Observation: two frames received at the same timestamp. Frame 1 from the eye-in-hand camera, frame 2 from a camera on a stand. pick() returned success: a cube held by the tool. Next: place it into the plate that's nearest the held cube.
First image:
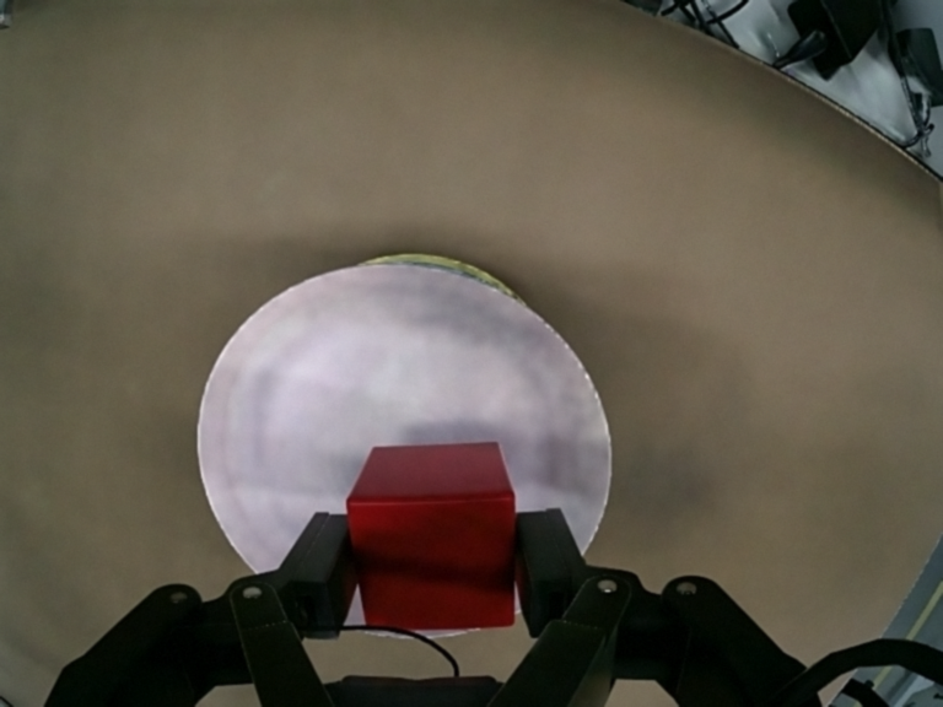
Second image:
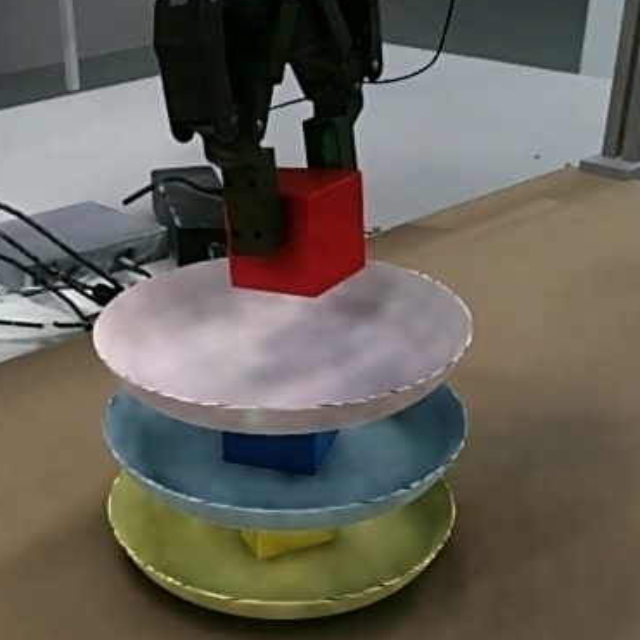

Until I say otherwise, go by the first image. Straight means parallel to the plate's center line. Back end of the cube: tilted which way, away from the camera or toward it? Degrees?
Toward the camera, 6°
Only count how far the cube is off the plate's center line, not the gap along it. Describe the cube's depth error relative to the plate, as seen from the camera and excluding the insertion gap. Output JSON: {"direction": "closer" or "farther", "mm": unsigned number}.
{"direction": "closer", "mm": 4}
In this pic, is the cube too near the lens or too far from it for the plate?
Too near
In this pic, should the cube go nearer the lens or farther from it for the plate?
Farther
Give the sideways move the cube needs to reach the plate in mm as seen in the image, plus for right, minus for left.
-19 mm
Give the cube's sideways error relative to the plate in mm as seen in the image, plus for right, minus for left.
+19 mm
